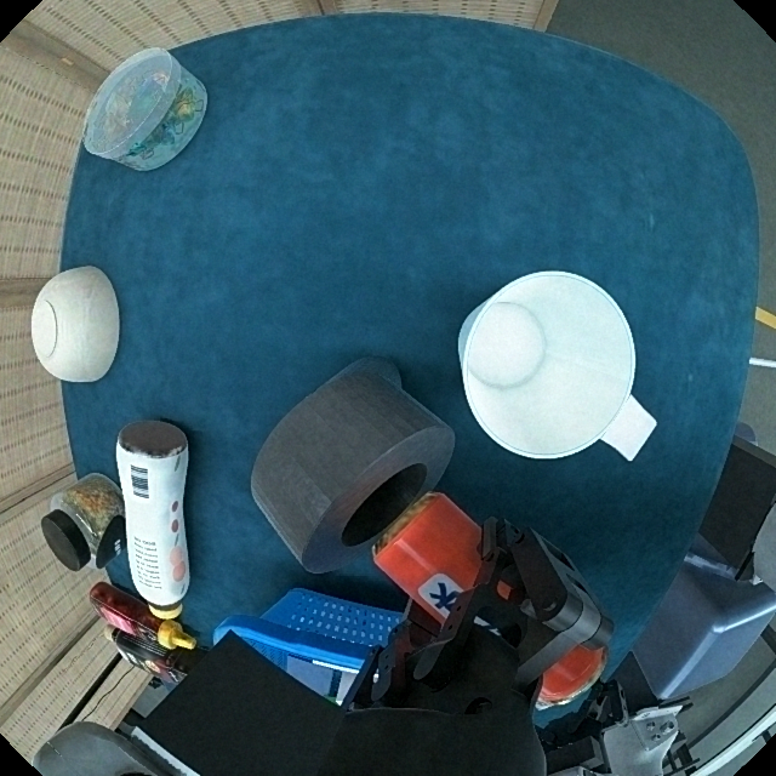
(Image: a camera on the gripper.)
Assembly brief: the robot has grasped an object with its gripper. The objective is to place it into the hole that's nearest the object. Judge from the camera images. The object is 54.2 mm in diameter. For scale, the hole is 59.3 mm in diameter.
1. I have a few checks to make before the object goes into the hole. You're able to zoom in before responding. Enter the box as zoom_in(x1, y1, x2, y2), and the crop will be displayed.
zoom_in(250, 346, 680, 776)
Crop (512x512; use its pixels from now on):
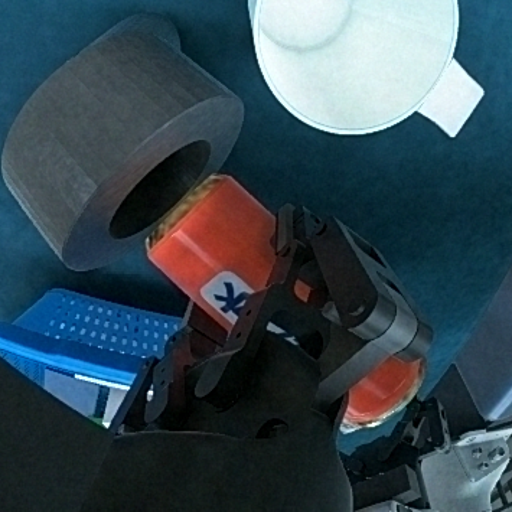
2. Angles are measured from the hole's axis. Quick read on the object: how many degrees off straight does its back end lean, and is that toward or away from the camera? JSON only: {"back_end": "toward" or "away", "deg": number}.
{"back_end": "away", "deg": 13}
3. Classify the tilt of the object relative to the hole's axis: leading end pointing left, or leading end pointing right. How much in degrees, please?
0°
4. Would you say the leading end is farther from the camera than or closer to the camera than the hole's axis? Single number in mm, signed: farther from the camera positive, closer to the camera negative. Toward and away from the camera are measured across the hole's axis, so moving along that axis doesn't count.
19.4
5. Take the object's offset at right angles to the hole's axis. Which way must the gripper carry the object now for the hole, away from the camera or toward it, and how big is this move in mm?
Toward the camera, 19.4 mm.
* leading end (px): (179, 207)
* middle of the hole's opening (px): (162, 192)
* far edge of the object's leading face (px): (180, 208)
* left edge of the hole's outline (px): (113, 238)
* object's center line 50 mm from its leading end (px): (255, 278)
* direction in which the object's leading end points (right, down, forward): [-0.70, -0.64, 0.30]
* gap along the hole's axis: 5.1 mm
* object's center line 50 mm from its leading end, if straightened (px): (256, 280)
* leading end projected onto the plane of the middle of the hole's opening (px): (172, 200)
